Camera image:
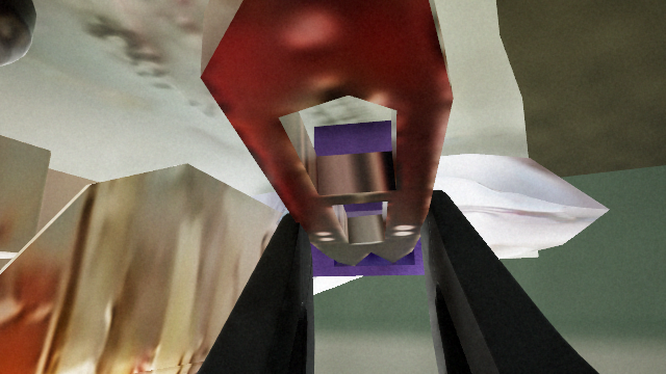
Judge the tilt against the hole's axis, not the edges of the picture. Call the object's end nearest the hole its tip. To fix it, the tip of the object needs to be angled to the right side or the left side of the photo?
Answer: It needs to be angled to the right side.
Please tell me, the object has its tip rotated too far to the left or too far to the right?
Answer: Too far to the left.
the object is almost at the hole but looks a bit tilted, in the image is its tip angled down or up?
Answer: its tip is angled down.
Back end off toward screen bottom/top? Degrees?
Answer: Toward screen top, 22°
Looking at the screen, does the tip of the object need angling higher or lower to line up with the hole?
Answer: Higher
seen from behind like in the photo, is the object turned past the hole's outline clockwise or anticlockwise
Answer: anticlockwise
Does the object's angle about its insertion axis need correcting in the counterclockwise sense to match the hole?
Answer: No.
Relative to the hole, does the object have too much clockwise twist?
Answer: No.
